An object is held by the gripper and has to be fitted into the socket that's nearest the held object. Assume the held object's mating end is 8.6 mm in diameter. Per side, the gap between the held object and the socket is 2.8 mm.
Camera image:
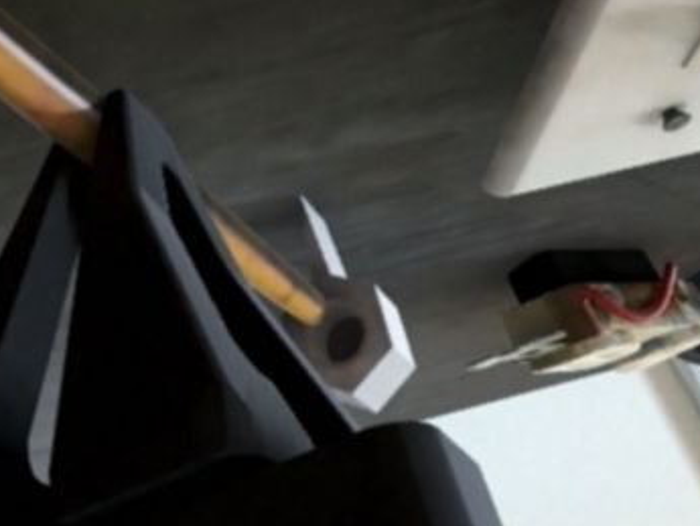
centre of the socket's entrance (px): (335, 330)
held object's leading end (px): (315, 311)
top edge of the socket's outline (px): (331, 298)
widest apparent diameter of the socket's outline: 65 px
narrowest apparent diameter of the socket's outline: 58 px
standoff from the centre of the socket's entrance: 2 mm
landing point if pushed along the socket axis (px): (317, 313)
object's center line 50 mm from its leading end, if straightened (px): (240, 246)
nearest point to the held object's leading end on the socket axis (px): (332, 328)
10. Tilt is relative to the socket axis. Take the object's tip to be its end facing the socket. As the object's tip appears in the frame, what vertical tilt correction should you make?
Tip tilted up
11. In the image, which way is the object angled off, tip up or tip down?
Tip down
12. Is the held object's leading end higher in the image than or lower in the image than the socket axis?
higher
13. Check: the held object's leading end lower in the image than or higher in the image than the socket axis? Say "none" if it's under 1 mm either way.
higher
